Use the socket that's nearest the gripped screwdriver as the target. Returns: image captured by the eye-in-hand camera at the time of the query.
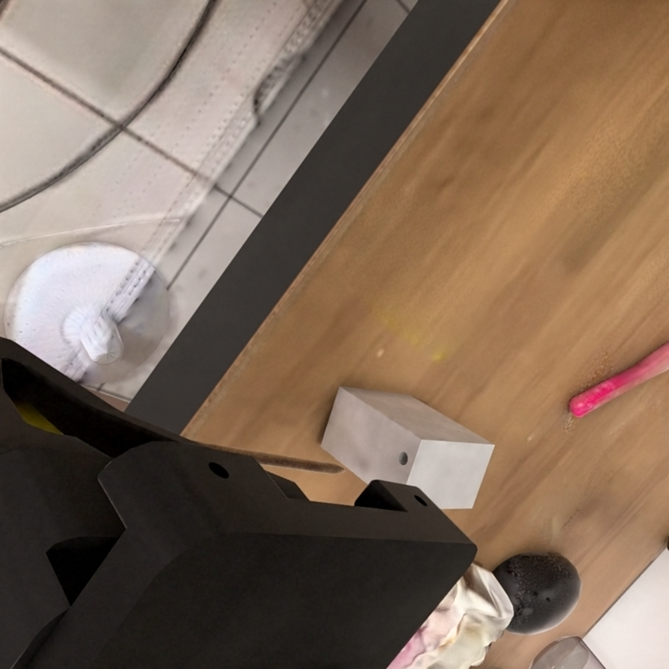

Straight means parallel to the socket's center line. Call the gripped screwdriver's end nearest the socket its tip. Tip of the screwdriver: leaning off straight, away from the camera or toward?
Away
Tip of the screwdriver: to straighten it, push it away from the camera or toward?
Toward
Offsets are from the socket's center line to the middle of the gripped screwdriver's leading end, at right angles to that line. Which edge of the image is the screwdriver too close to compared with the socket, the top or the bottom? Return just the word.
bottom
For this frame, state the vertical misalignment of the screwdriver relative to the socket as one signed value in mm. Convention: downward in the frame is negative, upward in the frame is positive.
-5.5 mm
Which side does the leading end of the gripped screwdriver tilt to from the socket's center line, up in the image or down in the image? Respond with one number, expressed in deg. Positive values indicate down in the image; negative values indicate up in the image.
3.9
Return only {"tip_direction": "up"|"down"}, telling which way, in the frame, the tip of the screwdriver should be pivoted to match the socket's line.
{"tip_direction": "up"}
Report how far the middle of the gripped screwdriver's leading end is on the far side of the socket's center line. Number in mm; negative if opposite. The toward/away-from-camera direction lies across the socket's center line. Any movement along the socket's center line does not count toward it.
9.2
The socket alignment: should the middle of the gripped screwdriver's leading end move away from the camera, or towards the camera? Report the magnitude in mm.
9.2 mm towards
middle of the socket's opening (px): (403, 458)
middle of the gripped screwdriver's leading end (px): (343, 470)
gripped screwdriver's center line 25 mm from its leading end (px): (308, 464)
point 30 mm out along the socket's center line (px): (346, 455)
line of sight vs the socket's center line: 45.8°
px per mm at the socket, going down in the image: 2.5
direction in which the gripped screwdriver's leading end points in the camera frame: [0.52, 0.24, 0.82]
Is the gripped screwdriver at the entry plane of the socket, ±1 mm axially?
no
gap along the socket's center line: 23.9 mm
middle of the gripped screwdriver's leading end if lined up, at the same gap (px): (359, 456)
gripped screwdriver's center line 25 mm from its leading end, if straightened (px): (291, 468)
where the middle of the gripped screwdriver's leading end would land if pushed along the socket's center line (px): (387, 471)
